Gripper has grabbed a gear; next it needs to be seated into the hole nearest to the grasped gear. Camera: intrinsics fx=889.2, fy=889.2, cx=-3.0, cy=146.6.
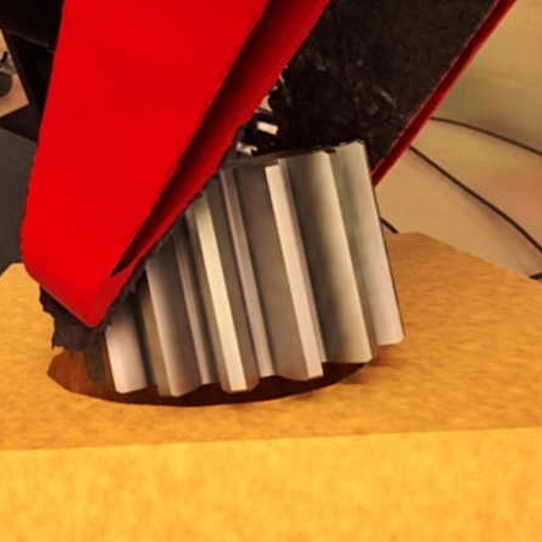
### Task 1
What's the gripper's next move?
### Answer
Swing the gear's rear end 6 degrees right, pivoting on its leading end. Shift the gear 5.6 mm left and 5.9 mm away from the camera. Then slide it straight in.
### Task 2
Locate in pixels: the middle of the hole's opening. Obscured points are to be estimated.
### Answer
(200, 356)
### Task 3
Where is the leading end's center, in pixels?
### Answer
(240, 349)
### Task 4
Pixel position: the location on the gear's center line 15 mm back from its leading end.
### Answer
(218, 242)
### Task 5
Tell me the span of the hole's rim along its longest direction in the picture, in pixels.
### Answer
318
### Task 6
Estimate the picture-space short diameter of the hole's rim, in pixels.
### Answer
86
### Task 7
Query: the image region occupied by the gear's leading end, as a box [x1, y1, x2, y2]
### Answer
[90, 311, 404, 398]
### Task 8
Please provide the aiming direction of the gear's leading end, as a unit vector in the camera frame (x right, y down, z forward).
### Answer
[0.20, 0.98, -0.04]
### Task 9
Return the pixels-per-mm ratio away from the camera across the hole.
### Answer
1.9
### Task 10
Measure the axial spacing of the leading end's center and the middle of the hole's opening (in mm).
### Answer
2.4
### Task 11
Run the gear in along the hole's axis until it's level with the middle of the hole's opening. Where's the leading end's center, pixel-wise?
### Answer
(242, 366)
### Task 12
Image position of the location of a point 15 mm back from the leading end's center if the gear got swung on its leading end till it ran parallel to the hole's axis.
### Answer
(229, 241)
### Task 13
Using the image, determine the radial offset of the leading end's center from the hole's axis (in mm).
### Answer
8.2
